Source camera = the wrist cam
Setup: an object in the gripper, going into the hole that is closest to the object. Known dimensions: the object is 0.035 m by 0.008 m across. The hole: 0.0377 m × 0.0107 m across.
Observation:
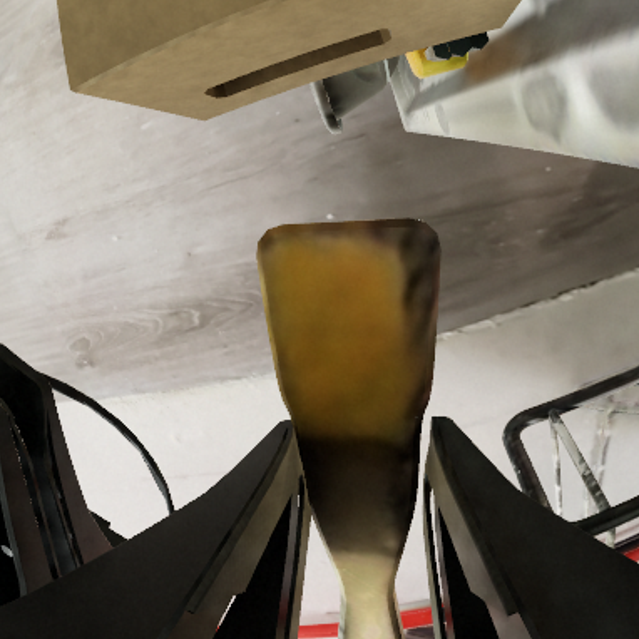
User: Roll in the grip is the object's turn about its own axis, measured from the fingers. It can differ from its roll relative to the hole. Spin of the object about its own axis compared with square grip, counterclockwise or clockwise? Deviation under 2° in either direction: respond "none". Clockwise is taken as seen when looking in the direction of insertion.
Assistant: Counterclockwise
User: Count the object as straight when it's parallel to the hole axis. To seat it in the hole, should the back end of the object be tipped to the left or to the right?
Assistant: right
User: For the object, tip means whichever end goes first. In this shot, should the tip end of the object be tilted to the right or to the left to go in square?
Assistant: It should be tilted to the left.
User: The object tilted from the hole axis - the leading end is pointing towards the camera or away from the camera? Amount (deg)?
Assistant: 3° away
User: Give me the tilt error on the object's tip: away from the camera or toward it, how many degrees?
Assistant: Away from the camera, 3°
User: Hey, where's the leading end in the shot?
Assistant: x=345, y=220
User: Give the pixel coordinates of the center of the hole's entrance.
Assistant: x=297, y=64
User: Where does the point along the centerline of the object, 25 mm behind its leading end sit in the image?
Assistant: x=353, y=348
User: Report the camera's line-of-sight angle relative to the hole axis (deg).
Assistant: 74
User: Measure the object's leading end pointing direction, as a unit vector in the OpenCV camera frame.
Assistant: [-0.06, -1.00, -0.01]
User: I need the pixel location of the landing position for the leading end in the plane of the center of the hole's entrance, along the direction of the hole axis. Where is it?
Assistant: x=298, y=63
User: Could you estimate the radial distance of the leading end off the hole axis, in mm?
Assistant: 0.1
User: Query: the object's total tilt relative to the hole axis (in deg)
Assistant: 14
